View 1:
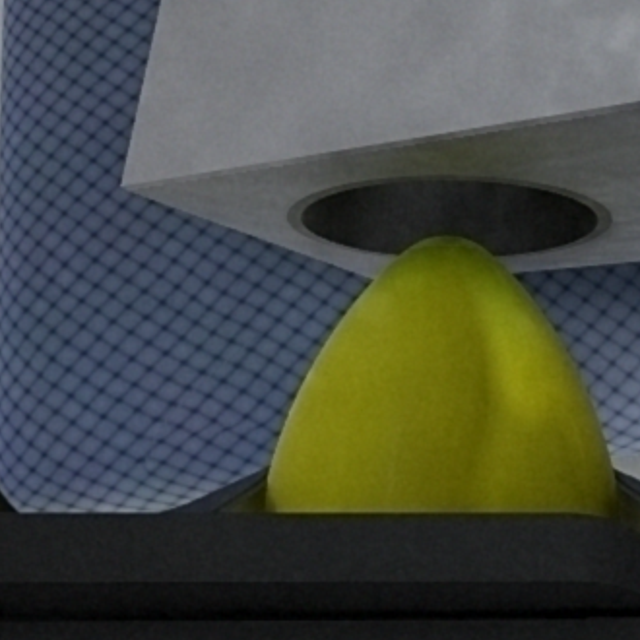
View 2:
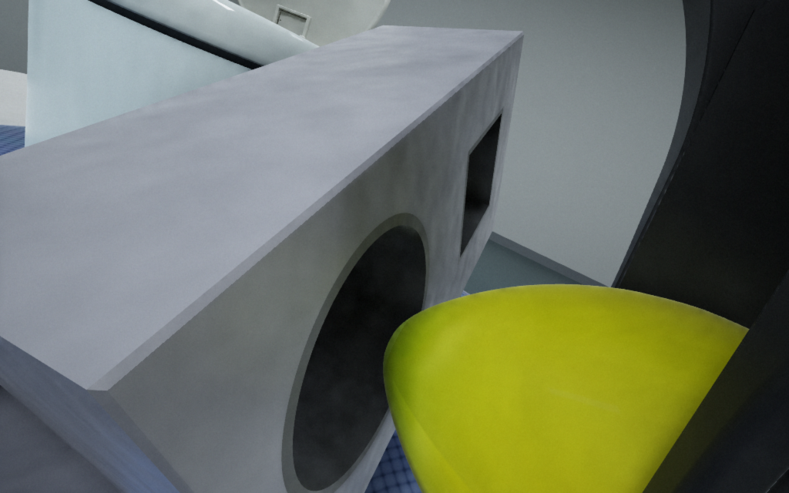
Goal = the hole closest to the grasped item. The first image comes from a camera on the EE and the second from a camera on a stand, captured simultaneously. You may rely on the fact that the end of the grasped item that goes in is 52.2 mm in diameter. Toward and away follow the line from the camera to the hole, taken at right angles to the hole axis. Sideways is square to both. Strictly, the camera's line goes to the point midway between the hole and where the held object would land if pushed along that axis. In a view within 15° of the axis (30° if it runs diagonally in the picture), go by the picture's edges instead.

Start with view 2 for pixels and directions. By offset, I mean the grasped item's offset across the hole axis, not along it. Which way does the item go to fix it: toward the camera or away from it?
Away from the camera, 2.1 mm.
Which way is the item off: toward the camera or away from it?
Toward the camera, 2.1 mm.
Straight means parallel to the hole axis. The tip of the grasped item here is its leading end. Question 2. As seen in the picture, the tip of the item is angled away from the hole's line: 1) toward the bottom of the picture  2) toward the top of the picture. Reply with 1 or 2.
2
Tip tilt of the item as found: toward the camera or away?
As found, the tip is tilted 4° toward the camera.
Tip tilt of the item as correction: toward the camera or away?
As correction, the tip should be tilted 4° away from the camera.
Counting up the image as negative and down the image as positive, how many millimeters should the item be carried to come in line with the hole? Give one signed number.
+3.0 mm
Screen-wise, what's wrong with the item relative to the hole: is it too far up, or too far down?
It's too far up on the screen.
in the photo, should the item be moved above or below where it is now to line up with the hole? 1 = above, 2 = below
2
